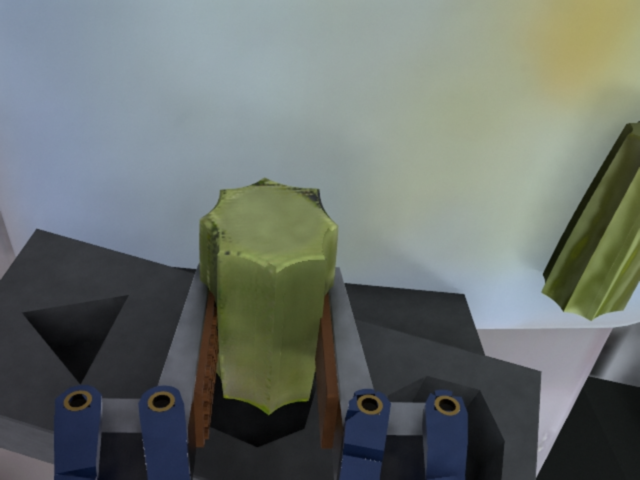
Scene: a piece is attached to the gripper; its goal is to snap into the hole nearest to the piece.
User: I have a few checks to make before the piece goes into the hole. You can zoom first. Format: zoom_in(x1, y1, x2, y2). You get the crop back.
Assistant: zoom_in(80, 100, 460, 480)
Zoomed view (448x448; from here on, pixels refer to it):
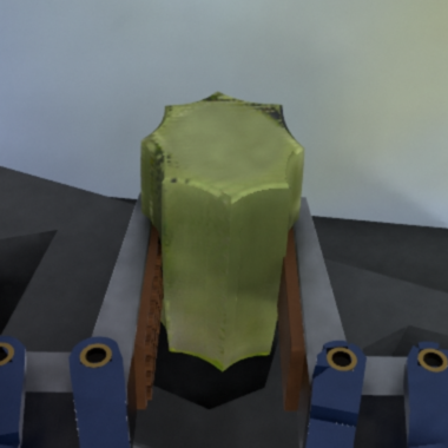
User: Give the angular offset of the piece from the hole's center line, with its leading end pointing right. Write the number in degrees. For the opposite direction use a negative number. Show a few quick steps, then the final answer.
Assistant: Leading end at (220, 314)
50 mm back along its center line: (225, 199)
If it were straight, that would be at (227, 225)
The difference has a component of 3.3 px left
At about 4.04 px/mm, that's 3.3 / 4.04 = 0.8 mm
Its rear end leans asin(0.8 / 50) = 1° that way, so its leading end points right
So: 1
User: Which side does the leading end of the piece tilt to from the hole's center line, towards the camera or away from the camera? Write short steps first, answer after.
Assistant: If it were straight, the piece would be seen about 25° from end-on
It's seen about 35° from end-on
Its rear end leans 35 - 25 = 10° away from the camera, so its leading end points towards the camera
So: towards
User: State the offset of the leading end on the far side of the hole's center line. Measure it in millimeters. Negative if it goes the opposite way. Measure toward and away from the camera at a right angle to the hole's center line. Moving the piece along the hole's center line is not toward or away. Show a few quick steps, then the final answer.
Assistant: Leading end at (220, 314), hole at (208, 332)
Gap along the axis ≈ 3.3 mm
Pushed straight in, it lands at (220, 319)
Its miss has a component of 13.5 px away from the camera
Scale that way ≈ 3.11 px/mm
Offset = 13.5 / 3.11 = 4.3 mm
So: 4.3
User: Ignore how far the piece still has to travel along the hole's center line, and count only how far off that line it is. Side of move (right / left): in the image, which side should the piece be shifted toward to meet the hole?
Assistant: Left
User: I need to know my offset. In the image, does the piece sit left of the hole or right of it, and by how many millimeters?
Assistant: Right of it, 3.3 mm
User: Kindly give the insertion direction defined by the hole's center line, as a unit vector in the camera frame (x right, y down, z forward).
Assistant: [-0.10, 0.60, 0.80]
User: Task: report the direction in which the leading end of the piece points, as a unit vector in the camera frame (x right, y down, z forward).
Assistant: [-0.08, 0.72, 0.69]
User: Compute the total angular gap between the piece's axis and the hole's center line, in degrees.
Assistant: 9°
